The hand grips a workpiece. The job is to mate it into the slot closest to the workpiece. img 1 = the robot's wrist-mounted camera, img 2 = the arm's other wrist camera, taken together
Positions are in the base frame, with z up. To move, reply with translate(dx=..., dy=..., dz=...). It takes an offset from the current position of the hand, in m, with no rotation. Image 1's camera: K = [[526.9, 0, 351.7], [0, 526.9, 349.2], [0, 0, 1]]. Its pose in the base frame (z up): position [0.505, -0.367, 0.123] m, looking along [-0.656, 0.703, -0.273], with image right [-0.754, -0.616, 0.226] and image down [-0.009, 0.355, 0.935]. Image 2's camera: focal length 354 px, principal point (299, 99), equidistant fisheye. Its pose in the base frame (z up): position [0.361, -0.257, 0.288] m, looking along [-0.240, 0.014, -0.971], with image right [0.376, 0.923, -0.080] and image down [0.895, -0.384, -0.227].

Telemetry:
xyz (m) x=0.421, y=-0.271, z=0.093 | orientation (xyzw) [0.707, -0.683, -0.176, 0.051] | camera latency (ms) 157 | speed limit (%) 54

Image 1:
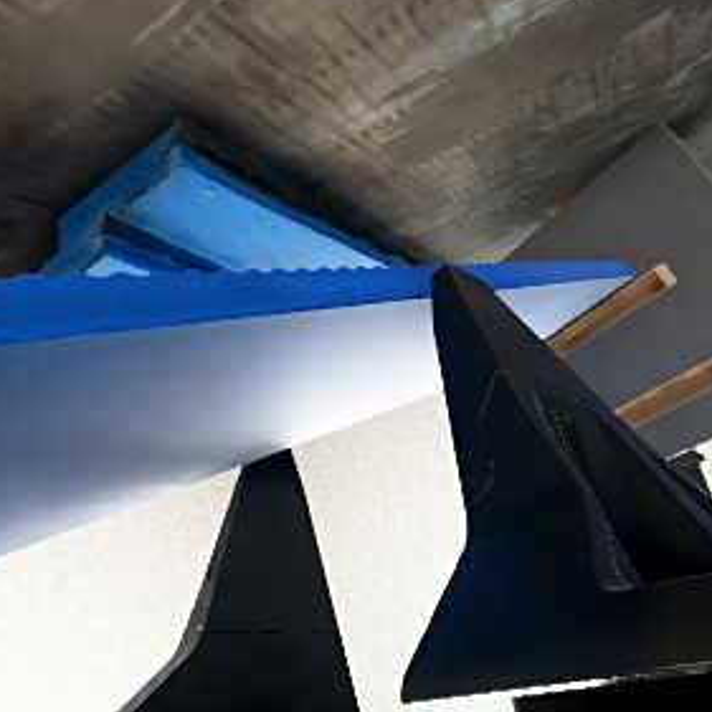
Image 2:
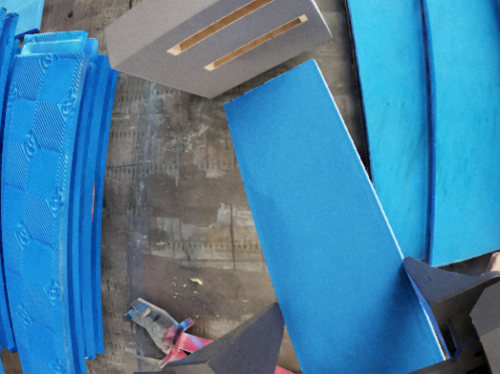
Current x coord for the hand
0.421
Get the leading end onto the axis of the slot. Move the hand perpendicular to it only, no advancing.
translate(dx=0.000, dy=0.001, dz=0.002)
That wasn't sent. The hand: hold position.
translate(dx=0.000, dy=0.000, dz=0.000)
